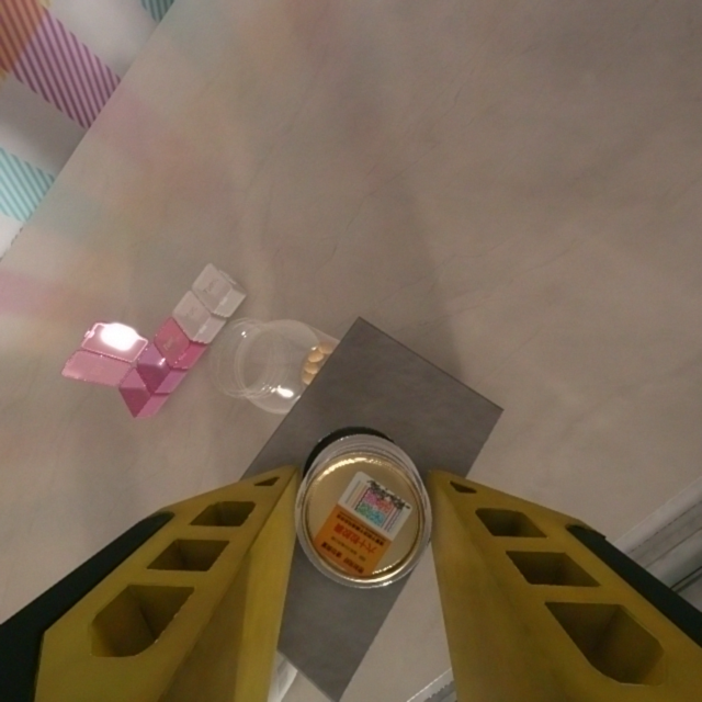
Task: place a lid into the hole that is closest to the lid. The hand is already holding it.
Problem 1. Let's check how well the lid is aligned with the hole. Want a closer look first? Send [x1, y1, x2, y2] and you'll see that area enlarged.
[260, 370, 490, 600]
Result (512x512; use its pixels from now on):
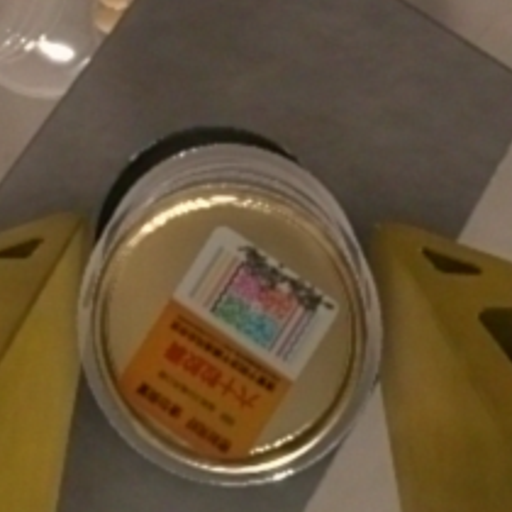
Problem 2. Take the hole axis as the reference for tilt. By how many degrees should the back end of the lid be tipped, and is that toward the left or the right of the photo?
2°, toward the right.
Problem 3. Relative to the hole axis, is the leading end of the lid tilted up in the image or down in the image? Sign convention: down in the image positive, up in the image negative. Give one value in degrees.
-10
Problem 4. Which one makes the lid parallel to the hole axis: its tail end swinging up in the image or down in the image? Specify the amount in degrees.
Up, 10°
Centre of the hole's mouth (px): (214, 263)
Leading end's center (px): (229, 276)
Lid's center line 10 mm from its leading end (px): (227, 309)
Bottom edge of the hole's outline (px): (214, 414)
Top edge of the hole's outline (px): (213, 126)
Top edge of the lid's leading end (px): (227, 143)
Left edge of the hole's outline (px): (82, 262)
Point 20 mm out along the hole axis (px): (212, 297)
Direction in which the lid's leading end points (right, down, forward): [0.07, 0.06, 1.00]
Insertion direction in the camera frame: [0.03, 0.24, 0.97]
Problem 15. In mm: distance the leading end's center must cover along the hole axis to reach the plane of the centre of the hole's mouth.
Can't tell exactly when looking along the axis: about 6 to 18 mm. A look from the side would settle it.
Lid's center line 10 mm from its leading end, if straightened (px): (230, 294)
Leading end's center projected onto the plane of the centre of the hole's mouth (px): (228, 264)
